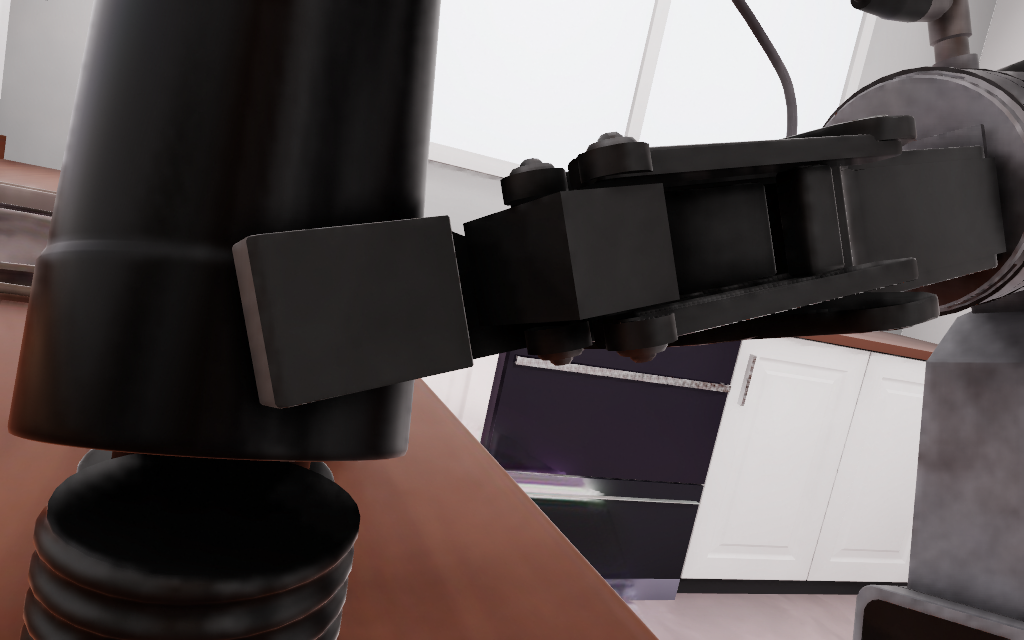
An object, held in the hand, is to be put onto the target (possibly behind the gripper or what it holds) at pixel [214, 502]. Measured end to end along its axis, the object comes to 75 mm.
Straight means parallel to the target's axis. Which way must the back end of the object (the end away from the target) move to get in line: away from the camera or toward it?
Toward it
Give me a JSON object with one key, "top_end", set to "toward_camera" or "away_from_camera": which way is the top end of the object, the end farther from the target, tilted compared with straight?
{"top_end": "away_from_camera"}
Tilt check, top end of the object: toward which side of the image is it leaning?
Left
